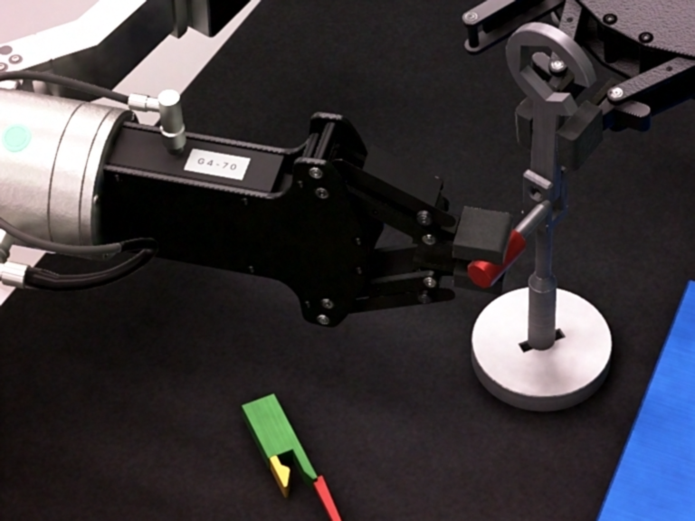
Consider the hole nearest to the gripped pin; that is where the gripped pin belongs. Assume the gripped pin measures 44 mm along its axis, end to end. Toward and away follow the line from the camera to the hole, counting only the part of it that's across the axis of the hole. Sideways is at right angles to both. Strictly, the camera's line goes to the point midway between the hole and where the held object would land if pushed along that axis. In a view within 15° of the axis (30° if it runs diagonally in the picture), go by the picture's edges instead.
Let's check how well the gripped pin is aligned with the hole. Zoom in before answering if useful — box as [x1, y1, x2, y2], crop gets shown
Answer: [460, 150, 590, 280]
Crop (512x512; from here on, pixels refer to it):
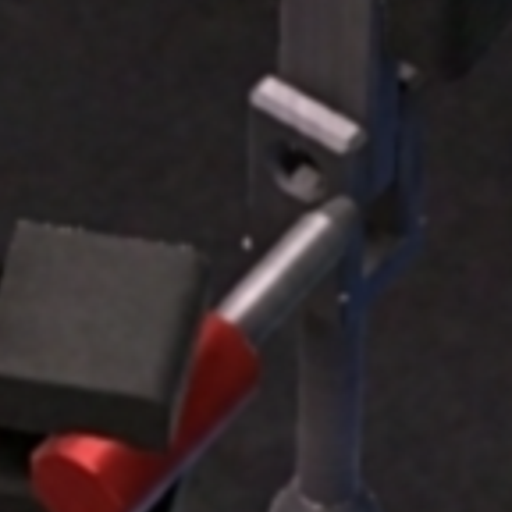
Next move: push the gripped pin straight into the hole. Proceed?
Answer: No. Swing the gripped pin's back end 4 degrees further from the camera, pivoting on its leading end. Shift the gripped pin 0.0059 m toward the top of the picture and 0.0052 m further from the camera. Then guide it straight in.
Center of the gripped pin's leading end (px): (349, 207)
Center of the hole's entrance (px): (296, 169)
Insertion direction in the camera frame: [0.65, -0.61, 0.45]
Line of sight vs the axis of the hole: 58 degrees
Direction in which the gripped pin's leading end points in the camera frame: [0.61, -0.61, 0.51]
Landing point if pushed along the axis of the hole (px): (362, 194)
